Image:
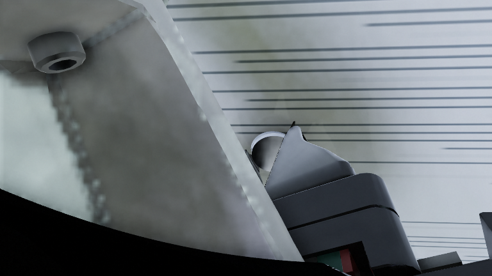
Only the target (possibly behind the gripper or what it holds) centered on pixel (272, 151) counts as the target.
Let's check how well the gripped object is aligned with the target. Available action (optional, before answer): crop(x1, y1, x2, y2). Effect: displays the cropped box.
crop(210, 100, 310, 200)
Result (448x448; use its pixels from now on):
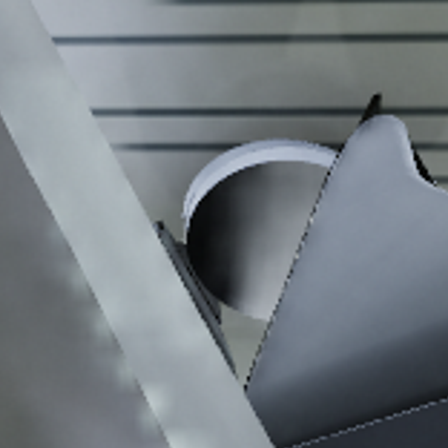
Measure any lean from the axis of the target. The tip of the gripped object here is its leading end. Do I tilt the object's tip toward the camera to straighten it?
Yes.
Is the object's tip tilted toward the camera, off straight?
No.
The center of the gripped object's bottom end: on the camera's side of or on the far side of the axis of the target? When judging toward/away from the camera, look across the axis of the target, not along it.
Camera's side
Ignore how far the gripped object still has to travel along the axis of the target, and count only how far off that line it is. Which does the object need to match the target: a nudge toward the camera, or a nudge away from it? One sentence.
It needs a nudge away from the camera.
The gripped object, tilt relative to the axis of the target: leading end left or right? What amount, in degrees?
0°
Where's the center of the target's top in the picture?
(281, 230)
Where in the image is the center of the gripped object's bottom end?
(287, 225)
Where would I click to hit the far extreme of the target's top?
(279, 302)
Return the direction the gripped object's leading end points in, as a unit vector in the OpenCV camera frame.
[0.07, -0.56, 0.83]
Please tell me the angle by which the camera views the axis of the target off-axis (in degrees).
41
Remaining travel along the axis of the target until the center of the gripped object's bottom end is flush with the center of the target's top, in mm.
2 mm
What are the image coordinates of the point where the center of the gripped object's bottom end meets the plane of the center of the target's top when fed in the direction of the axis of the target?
(287, 212)
